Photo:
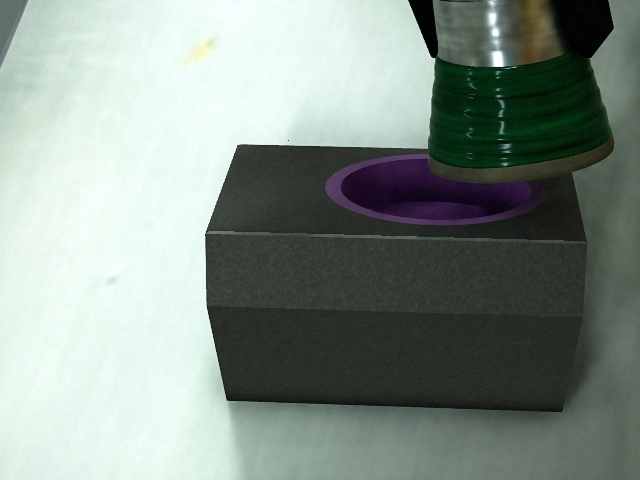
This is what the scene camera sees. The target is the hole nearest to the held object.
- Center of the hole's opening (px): [435, 187]
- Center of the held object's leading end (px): [521, 156]
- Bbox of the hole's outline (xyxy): [340, 158, 530, 219]
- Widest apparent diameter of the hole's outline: 190 px
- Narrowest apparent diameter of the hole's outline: 61 px
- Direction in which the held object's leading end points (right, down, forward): [0.14, 0.94, 0.30]
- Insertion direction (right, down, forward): [0.00, 0.94, 0.35]
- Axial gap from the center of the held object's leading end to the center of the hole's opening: 12 mm
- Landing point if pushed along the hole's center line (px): [519, 194]
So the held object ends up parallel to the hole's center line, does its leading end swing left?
Yes
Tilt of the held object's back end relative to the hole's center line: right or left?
Left
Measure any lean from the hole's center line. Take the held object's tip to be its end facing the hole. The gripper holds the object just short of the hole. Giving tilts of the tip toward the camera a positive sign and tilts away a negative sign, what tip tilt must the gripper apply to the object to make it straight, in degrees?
-2°
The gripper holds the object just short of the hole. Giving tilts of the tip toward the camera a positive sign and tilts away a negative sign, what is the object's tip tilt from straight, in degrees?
+2°
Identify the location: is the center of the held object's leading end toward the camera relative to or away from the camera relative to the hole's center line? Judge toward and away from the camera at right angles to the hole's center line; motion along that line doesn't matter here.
Toward
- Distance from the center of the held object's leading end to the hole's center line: 27 mm
